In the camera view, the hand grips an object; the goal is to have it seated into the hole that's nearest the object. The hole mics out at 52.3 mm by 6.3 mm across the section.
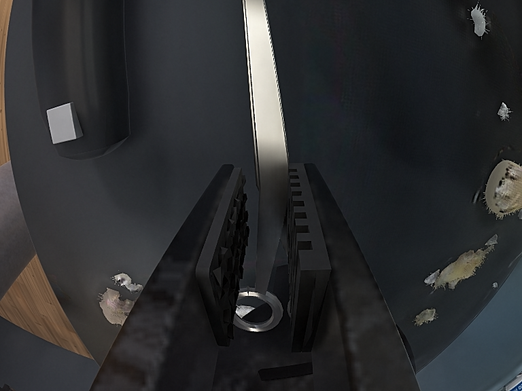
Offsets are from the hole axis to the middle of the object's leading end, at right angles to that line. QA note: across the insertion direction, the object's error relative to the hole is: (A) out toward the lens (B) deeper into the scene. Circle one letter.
B
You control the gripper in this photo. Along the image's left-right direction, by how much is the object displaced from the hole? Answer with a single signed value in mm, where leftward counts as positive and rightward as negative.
+13 mm
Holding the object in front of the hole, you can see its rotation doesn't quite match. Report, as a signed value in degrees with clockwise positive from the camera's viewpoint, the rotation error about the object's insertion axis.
+6 degrees
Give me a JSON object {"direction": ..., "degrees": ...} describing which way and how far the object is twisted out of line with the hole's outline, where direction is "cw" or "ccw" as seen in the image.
{"direction": "cw", "degrees": 6}
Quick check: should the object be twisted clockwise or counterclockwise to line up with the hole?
counterclockwise
